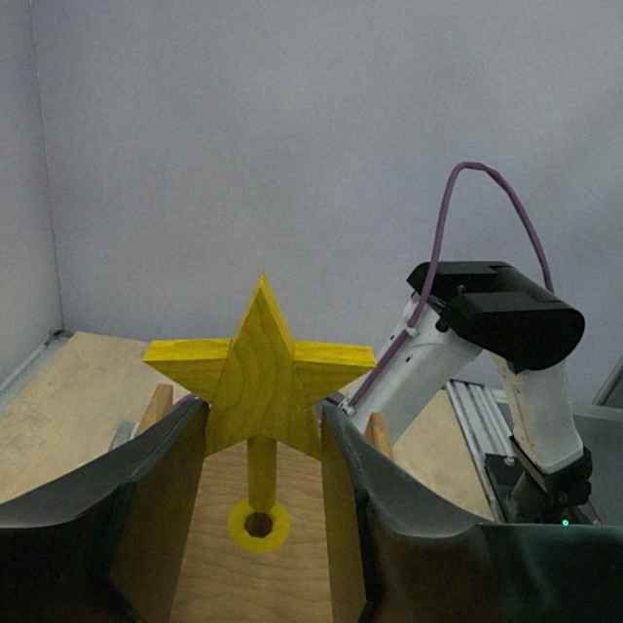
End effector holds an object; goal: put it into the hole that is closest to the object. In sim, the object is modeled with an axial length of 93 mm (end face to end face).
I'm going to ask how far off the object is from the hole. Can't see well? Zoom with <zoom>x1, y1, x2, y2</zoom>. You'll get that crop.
<zoom>200, 430, 330, 560</zoom>
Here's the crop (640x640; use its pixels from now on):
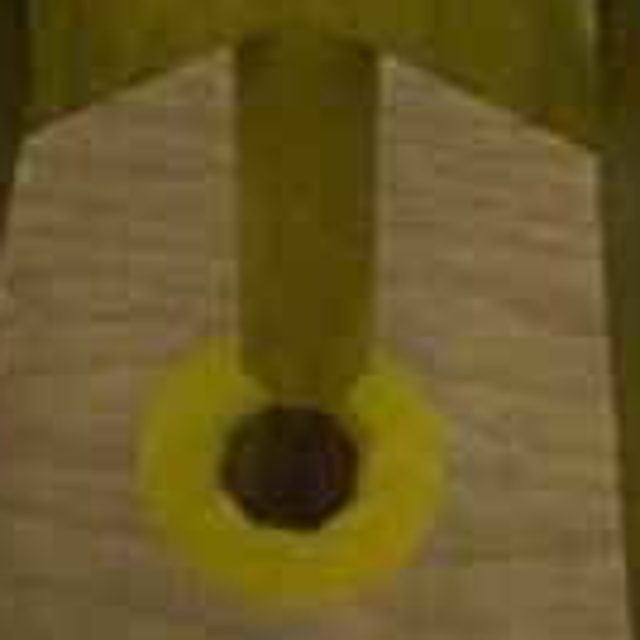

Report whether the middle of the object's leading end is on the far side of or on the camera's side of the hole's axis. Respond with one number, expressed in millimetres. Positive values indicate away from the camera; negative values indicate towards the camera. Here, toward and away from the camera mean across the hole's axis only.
-0.2

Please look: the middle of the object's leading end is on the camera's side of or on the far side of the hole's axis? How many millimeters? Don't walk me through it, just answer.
camera's side, 0.2 mm

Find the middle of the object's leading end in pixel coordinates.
(308, 366)

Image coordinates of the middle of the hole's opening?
(292, 457)

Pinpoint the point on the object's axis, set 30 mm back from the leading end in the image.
(307, 75)

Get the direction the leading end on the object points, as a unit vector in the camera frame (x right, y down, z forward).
[-0.05, 0.88, 0.48]

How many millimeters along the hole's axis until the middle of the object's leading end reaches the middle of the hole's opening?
11.1 mm

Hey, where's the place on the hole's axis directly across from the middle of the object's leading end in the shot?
(310, 364)

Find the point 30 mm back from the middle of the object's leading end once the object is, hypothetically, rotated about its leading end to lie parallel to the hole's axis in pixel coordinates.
(361, 82)

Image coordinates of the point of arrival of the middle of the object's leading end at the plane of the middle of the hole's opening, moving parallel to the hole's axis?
(290, 459)

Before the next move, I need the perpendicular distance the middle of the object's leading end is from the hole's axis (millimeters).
0.2 mm
